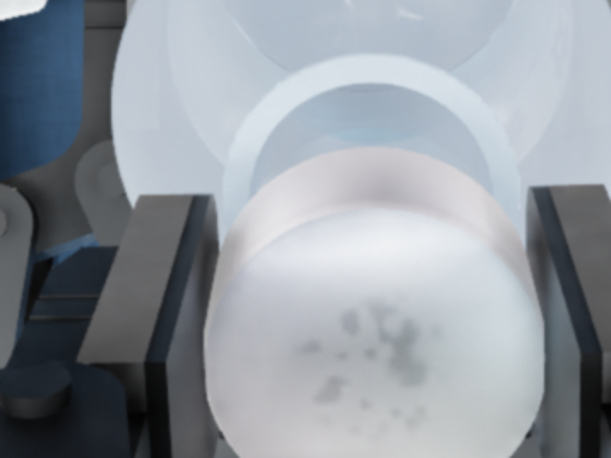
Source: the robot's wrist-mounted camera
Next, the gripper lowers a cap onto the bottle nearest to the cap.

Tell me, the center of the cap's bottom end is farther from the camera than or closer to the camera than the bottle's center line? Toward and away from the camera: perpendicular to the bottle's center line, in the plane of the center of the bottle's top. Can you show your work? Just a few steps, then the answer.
Leading end at [372, 295], bottle at [370, 198]
Gap along the axis ≈ 17.9 mm
Pushed straight on, it lands at [371, 223]
Its miss has a component of 25.2 px farther from the camera
Scale that way ≈ 8.93 px/mm
Offset = 25.2 / 8.93 = 2.8 mm
Final answer: farther
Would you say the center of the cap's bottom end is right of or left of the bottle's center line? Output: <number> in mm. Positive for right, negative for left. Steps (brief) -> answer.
Leading end at [372, 295], bottle at [370, 198]
Gap along the axis ≈ 17.9 mm
Pushed straight on, it lands at [371, 223]
Its miss has a component of 0.7 px right
Scale that way ≈ 9.62 px/mm
Offset = 0.7 / 9.62 = 0.1 mm
Final answer: 0.1
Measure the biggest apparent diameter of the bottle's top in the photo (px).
301 px
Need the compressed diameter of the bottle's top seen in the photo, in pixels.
278 px
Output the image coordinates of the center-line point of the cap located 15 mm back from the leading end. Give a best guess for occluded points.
[374, 368]
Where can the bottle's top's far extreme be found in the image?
[371, 334]
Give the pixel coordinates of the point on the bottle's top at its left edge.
[220, 198]
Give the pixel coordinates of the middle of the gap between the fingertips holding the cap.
[373, 315]
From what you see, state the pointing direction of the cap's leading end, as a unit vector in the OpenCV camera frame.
[0.02, -0.29, 0.96]
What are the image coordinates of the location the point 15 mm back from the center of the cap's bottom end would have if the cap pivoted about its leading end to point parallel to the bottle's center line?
[372, 370]
